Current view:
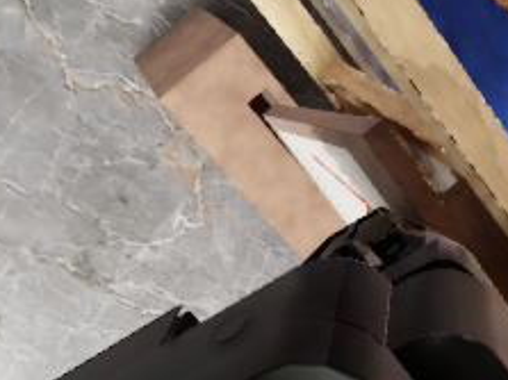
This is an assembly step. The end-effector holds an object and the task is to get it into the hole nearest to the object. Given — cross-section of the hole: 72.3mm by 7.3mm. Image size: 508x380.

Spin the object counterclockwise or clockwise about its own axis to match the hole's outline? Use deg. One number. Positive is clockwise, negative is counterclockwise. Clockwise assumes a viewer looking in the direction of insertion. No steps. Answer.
-4

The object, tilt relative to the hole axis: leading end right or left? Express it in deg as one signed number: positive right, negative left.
2
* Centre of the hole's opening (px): (329, 181)
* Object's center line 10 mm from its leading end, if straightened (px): (356, 221)
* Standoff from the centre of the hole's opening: 21.0 mm
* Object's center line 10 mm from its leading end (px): (355, 213)
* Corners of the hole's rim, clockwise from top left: (246, 103), (266, 87), (401, 250), (384, 265)

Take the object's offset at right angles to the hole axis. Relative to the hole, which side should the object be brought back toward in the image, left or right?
Right

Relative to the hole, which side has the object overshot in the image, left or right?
Left

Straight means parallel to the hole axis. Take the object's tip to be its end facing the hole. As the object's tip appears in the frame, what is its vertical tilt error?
Tip tilted down
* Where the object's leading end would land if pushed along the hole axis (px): (319, 183)
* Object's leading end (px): (343, 208)
